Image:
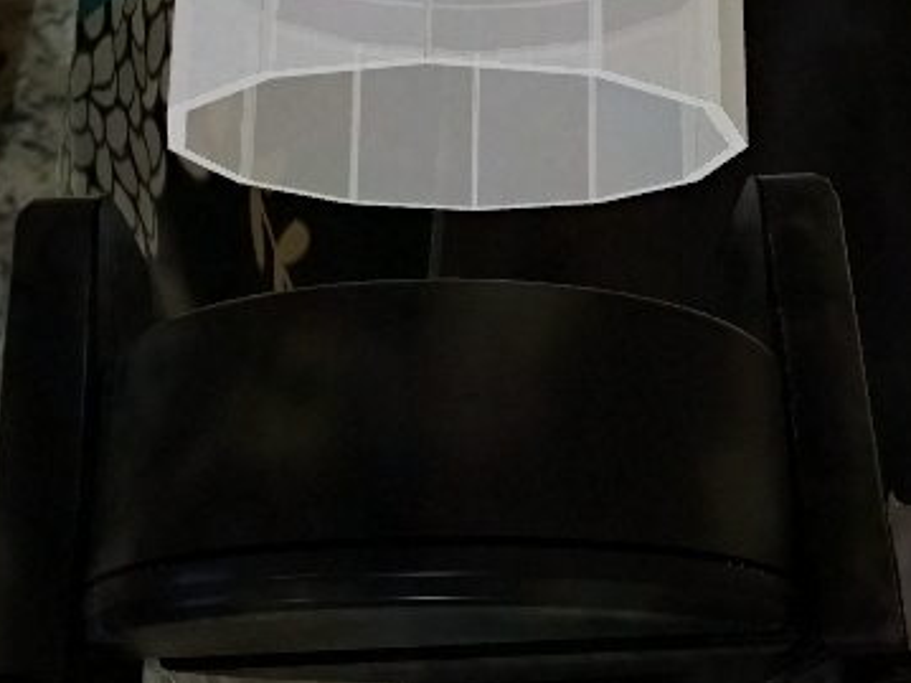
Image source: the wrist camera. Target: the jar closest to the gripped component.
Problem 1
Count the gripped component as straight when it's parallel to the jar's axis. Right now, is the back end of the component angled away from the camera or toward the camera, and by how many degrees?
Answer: Toward the camera, 10 degrees

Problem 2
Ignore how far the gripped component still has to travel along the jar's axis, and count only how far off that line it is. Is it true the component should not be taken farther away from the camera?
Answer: Yes

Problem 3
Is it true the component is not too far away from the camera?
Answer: No

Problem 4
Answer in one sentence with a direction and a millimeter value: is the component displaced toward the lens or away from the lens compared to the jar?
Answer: It is displaced 3 mm away from the lens.
